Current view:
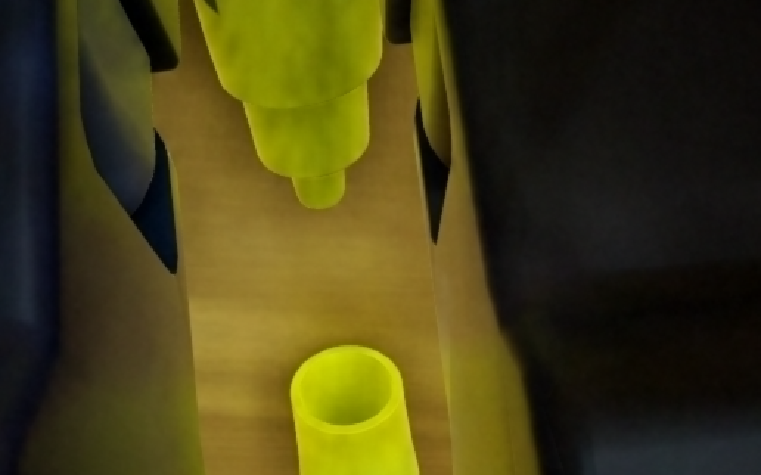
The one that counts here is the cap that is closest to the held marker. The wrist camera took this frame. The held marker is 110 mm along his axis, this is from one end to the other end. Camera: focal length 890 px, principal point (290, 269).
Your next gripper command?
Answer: It's lined up and straight, so guide it straight in.

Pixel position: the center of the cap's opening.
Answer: (345, 387)

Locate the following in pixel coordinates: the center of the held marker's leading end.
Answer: (323, 207)

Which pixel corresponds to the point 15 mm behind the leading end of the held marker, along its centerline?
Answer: (305, 96)

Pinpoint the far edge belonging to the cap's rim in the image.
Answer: (340, 352)

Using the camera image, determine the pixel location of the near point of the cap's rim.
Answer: (351, 424)

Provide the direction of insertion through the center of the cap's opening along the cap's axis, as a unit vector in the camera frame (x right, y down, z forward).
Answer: [0.14, 0.72, 0.68]

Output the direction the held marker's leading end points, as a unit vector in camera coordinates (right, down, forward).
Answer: [0.15, 0.70, 0.70]

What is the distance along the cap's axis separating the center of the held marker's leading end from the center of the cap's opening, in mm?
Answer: 34.6 mm

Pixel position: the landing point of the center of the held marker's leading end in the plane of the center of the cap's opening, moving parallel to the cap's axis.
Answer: (352, 397)

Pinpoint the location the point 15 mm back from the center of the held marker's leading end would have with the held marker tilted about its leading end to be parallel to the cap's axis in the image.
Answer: (306, 93)

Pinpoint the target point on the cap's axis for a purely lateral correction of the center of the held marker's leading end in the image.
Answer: (316, 197)
